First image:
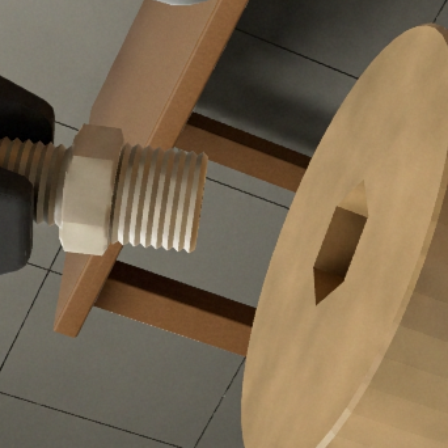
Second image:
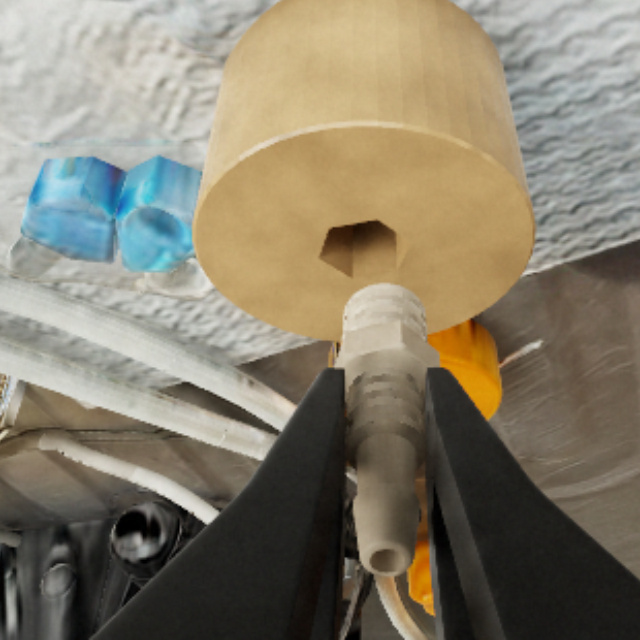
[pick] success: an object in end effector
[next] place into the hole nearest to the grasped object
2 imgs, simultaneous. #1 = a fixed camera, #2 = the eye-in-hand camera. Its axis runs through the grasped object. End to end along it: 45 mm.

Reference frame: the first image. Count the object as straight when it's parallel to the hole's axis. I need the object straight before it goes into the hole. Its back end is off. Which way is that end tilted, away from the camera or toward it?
Away from the camera.
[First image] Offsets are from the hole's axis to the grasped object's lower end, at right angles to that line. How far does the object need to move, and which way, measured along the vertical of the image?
1.4 mm toward the top
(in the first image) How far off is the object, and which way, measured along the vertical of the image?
1.4 mm toward the bottom
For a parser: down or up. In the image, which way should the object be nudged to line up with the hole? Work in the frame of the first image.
up
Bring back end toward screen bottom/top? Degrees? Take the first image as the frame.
Toward screen top, 13.1°
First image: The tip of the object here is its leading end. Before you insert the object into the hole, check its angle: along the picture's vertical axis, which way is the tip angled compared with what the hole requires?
Up
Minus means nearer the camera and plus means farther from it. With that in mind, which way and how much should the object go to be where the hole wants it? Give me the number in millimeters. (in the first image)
-6.1 mm
